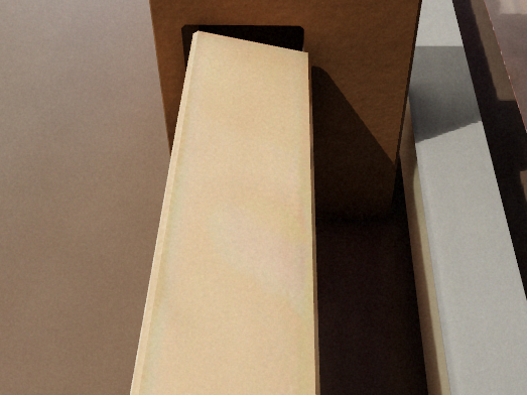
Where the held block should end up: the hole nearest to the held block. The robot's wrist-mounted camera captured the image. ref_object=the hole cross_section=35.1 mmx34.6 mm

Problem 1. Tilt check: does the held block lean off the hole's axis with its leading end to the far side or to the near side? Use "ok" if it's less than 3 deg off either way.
ok

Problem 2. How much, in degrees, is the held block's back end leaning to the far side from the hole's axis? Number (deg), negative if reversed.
0.9

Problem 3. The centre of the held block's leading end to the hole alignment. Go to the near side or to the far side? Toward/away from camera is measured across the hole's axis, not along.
near side

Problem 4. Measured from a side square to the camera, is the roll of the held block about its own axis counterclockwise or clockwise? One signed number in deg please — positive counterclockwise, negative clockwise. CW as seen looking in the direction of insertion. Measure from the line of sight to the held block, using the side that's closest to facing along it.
-7.6

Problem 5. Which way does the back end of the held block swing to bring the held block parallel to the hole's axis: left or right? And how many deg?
1.0 deg left

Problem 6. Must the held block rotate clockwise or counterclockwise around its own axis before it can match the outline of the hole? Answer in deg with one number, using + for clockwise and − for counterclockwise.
-13.3

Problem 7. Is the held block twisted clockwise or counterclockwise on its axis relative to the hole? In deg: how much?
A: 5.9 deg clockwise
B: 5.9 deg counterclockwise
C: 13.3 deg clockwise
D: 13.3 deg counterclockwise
C

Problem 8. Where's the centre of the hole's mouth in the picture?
[244, 76]

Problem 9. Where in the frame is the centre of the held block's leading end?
[241, 87]

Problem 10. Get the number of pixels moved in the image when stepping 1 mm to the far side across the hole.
2.8

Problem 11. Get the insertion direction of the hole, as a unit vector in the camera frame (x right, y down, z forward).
[0.05, -0.69, 0.72]

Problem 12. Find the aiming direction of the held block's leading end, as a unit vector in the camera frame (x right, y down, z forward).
[0.04, -0.70, 0.71]

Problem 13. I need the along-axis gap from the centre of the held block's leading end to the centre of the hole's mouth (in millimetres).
2.6

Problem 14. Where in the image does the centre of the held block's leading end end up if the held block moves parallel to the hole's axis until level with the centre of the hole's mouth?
[242, 82]
